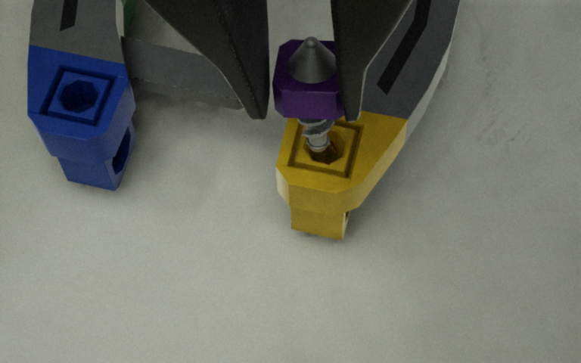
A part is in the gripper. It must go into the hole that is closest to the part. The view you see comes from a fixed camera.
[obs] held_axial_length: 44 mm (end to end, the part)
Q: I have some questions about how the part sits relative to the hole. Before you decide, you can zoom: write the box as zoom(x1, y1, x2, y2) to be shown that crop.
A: zoom(230, 60, 400, 230)
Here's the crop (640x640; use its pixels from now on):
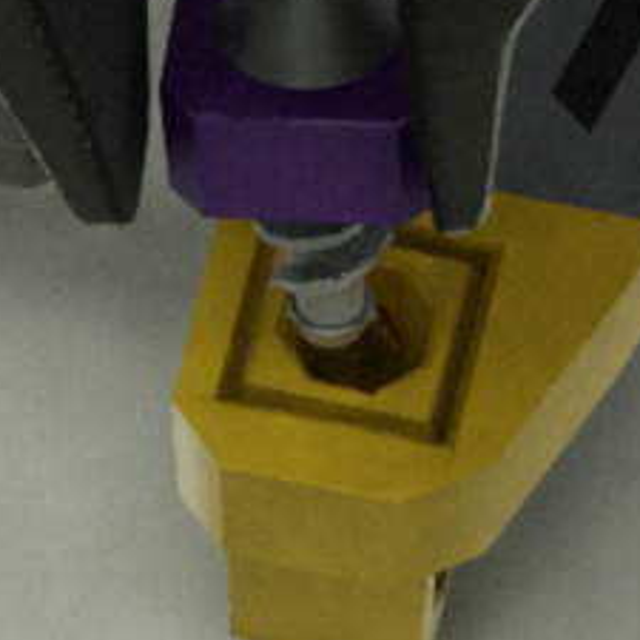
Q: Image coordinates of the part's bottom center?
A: [332, 326]
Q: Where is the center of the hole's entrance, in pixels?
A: [359, 321]
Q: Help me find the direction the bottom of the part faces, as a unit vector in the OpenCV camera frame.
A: [0.07, 0.64, 0.77]
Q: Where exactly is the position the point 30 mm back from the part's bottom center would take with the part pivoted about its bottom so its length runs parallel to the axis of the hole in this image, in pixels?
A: [333, 122]
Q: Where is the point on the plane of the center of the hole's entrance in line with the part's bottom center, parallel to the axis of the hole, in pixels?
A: [332, 370]
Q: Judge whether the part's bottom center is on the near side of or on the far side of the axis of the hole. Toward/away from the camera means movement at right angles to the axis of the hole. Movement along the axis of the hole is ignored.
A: Near side
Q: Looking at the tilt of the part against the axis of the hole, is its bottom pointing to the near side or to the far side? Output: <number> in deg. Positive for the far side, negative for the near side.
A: -11
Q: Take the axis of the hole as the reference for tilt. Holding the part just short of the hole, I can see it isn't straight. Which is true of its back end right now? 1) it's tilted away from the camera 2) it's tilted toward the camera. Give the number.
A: 1
